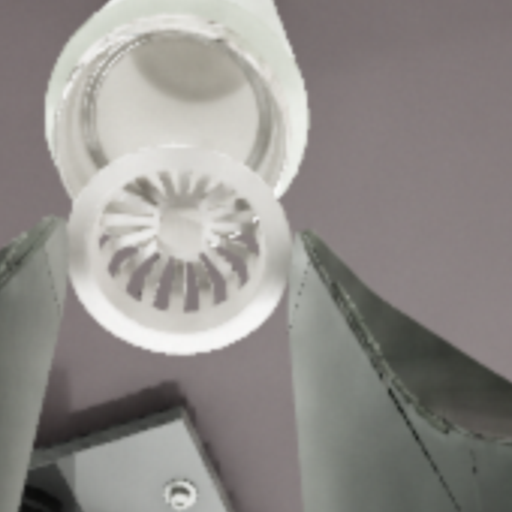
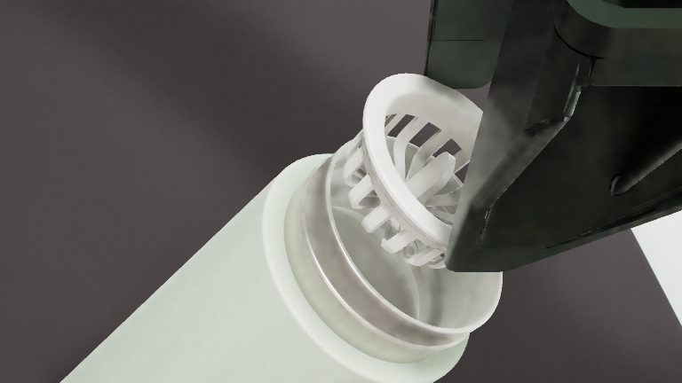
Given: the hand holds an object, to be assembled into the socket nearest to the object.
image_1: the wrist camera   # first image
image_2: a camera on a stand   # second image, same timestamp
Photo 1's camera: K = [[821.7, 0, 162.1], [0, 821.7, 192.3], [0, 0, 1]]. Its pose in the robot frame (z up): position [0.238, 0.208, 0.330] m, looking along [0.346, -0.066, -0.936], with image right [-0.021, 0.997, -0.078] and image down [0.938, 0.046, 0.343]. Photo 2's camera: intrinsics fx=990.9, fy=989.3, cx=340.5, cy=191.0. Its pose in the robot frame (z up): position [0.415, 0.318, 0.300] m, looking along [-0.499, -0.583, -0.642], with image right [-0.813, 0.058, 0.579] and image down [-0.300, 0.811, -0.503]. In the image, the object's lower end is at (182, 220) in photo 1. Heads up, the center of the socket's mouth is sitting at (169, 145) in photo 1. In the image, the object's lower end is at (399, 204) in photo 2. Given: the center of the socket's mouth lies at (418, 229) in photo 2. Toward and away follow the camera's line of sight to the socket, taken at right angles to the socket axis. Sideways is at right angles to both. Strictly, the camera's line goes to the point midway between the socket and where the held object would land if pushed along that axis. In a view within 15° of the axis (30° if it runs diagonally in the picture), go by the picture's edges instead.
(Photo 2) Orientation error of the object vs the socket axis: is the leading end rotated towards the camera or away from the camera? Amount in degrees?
0°
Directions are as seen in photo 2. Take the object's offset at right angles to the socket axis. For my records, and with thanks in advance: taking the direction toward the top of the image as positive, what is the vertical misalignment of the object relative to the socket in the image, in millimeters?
+7 mm
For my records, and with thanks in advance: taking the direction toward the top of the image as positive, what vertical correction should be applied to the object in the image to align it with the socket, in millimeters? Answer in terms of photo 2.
-7 mm
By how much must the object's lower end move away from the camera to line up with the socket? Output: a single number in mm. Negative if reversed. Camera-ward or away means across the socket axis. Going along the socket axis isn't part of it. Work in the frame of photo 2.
12
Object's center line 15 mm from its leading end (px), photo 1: (177, 250)
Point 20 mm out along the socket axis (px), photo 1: (162, 176)
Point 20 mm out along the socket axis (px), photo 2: (478, 183)
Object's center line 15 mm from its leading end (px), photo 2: (446, 166)
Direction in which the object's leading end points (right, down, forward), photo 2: [-0.58, 0.50, 0.64]
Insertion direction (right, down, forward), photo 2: [-0.58, 0.50, 0.64]
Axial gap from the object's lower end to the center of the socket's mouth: 9 mm
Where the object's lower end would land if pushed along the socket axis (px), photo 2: (372, 225)
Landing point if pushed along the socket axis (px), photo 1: (184, 204)
